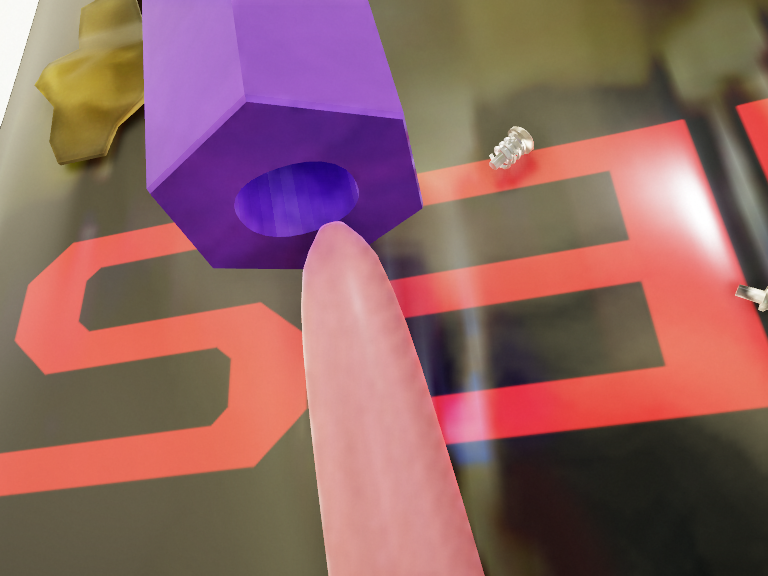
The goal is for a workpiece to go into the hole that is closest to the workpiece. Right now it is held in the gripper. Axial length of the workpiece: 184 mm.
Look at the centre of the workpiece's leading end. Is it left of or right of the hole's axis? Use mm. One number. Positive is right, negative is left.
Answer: 2.8
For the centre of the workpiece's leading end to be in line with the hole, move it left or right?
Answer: left
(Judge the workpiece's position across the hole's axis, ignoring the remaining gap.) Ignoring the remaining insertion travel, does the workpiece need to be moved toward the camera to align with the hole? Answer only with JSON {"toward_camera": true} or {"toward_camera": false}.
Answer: {"toward_camera": false}
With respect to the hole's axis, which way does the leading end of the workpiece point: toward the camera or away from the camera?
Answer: toward
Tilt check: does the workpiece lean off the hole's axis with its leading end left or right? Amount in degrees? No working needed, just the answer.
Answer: 0°
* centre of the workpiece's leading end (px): (332, 228)
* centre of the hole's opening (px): (297, 201)
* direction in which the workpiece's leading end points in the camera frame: [-0.21, -0.89, 0.41]
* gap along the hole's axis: 5.5 mm
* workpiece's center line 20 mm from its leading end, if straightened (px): (375, 431)
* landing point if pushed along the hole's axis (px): (323, 184)
